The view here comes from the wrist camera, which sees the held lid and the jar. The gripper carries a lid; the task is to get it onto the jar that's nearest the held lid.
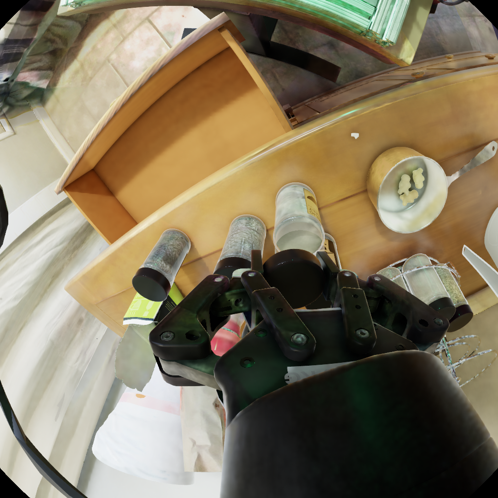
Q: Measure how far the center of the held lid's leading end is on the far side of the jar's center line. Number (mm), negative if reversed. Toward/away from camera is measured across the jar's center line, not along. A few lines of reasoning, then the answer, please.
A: Leading end at [291, 275], jar at [299, 241]
Gap along the axis ≈ 38.5 mm
Pushed straight on, it lands at [290, 242]
Its miss has a component of 0.9 px farther from the camera
Scale that way ≈ 0.96 px/mm
Offset = 0.9 / 0.96 = 0.9 mm
Answer: 0.9

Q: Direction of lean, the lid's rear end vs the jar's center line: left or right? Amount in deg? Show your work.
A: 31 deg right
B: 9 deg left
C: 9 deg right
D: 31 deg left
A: Leading end at [291, 275]
10 mm back along its center line: [293, 284]
If it were straight, that would be at [291, 285]
The difference has a component of 2.2 px right
At about 1.48 px/mm, that's 2.2 / 1.48 = 1.5 mm
Its rear end leans asin(1.5 / 10) = 9° that way, so its leading end points left
Answer: C

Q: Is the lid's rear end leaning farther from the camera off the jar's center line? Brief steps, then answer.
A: If it were straight, the lid would be seen about 45° from end-on
It's seen about 40° from end-on
Its rear end leans 45 - 40 = 5° closer to the camera, so its leading end points farther from the camera
Answer: No
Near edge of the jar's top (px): [298, 221]
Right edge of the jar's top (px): [321, 240]
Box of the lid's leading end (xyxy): [259, 248, 321, 297]
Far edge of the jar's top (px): [299, 258]
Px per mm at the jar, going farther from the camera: 1.0
